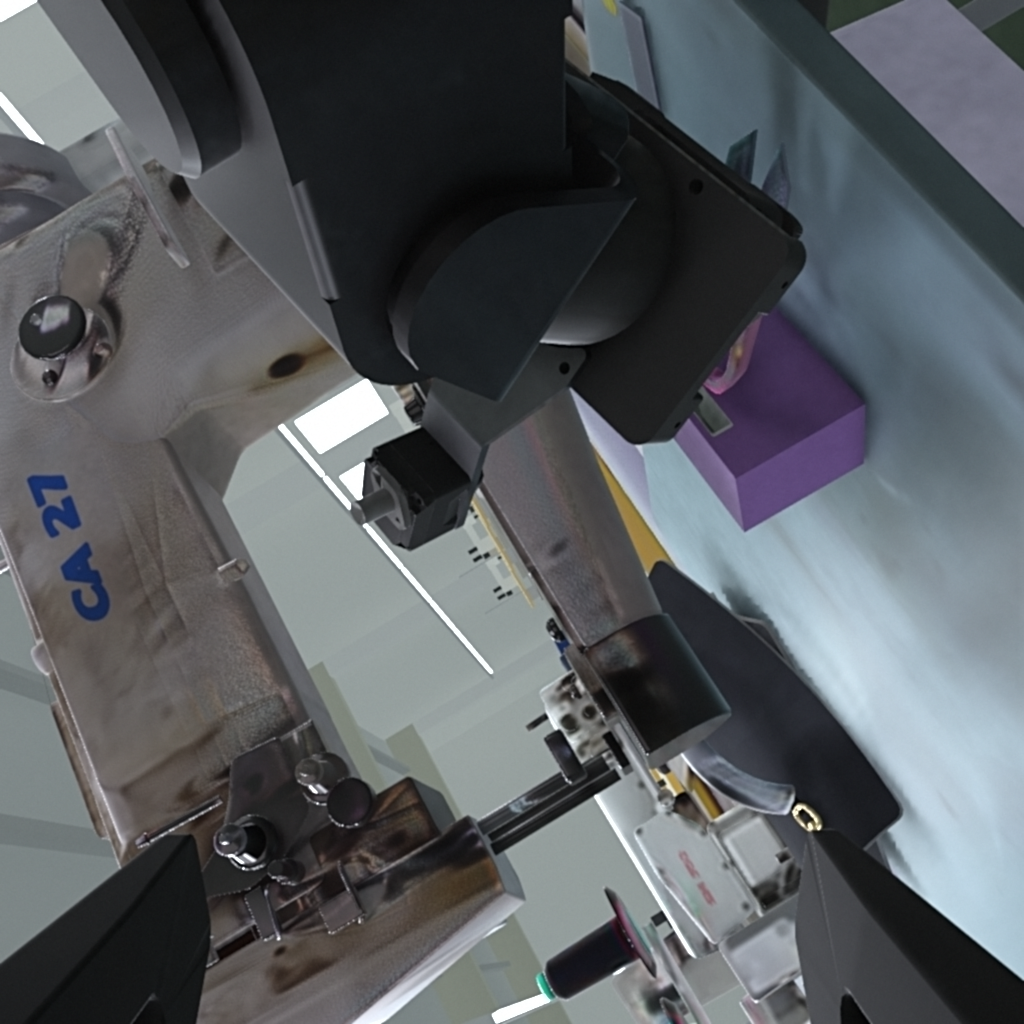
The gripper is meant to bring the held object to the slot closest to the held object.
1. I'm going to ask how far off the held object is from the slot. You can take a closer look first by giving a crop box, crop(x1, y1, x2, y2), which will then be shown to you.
crop(640, 310, 780, 450)
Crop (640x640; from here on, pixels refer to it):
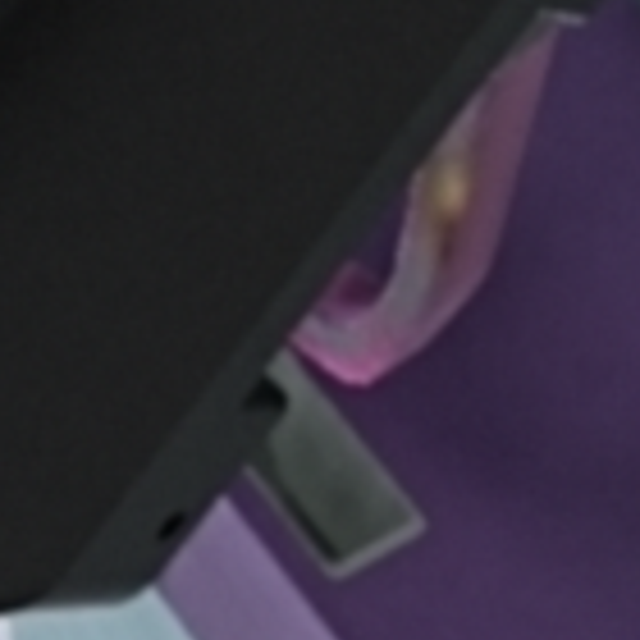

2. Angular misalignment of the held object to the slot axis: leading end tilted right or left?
Left

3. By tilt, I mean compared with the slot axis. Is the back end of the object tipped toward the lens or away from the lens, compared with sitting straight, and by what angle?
Away from the lens, 5°

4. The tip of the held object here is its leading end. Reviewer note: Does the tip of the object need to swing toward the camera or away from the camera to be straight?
The tip needs to swing 5° away from the camera.

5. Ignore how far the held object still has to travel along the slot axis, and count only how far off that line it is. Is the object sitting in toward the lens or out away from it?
out

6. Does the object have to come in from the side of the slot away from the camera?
Yes

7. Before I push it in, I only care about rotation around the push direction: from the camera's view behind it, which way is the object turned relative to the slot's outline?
Counterclockwise

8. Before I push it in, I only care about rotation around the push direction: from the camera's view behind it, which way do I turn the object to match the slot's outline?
Clockwise

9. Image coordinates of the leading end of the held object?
(318, 320)

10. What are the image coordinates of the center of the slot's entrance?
(285, 433)

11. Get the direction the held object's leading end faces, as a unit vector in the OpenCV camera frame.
[-0.01, 0.60, 0.80]

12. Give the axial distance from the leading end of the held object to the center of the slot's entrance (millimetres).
9.8

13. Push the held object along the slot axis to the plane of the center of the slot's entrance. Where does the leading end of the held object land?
(330, 389)
